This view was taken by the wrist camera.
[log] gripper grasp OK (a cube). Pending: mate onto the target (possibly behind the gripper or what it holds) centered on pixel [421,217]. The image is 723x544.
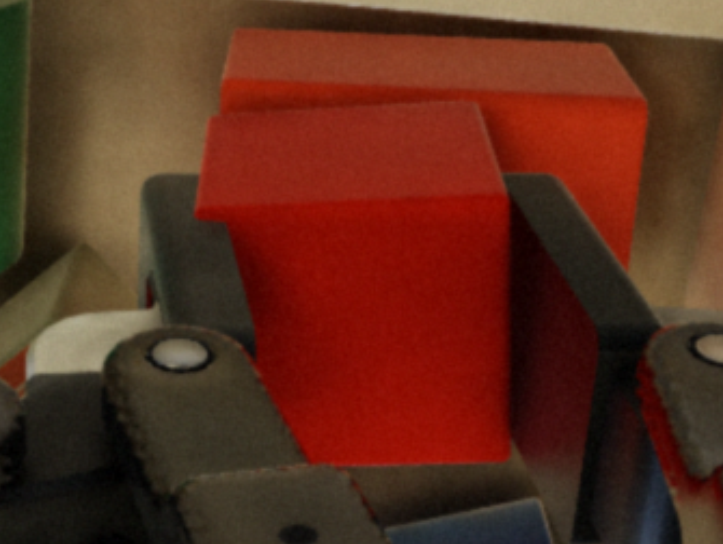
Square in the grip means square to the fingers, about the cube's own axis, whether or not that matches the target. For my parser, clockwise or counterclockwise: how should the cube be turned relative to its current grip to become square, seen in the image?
clockwise

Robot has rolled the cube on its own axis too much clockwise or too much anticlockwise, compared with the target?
anticlockwise

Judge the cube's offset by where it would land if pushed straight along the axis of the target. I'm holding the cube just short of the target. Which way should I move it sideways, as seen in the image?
Right.

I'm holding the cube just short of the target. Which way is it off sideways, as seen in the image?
Left.

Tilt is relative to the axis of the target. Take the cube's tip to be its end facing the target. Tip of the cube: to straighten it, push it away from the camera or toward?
Away

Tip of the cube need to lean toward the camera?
No
